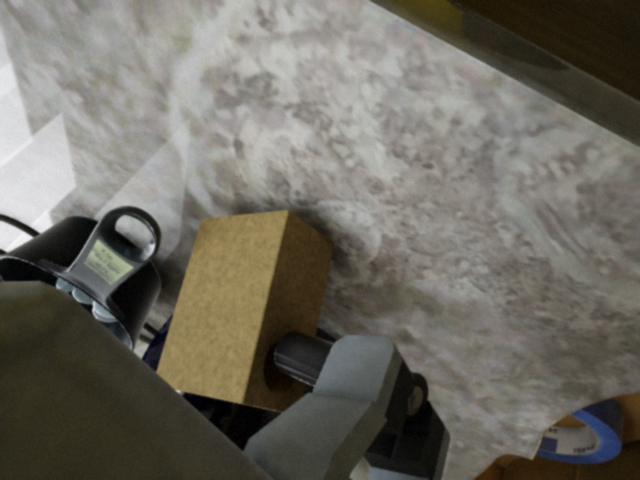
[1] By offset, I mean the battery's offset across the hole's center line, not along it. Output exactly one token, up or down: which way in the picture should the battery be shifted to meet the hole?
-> down
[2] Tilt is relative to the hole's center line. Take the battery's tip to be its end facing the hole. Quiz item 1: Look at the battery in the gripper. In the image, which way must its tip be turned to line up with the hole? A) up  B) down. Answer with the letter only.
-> B
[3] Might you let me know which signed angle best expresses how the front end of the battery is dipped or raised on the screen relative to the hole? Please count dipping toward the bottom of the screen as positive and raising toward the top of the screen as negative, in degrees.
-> -10°
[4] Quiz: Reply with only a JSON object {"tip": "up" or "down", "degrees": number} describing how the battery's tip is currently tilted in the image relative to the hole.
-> {"tip": "up", "degrees": 10}
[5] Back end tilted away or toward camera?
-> toward
